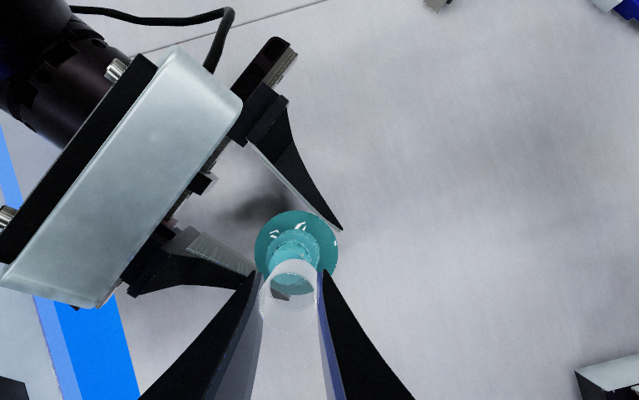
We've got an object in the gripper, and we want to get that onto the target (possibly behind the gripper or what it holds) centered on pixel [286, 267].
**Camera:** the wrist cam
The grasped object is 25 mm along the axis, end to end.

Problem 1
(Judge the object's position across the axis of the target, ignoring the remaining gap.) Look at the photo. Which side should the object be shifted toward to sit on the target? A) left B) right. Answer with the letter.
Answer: A
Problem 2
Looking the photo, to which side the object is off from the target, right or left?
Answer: Right
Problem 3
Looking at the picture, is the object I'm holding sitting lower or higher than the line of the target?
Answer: lower
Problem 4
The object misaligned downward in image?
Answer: Yes
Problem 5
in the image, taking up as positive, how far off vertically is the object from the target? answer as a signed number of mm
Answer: -6.6 mm
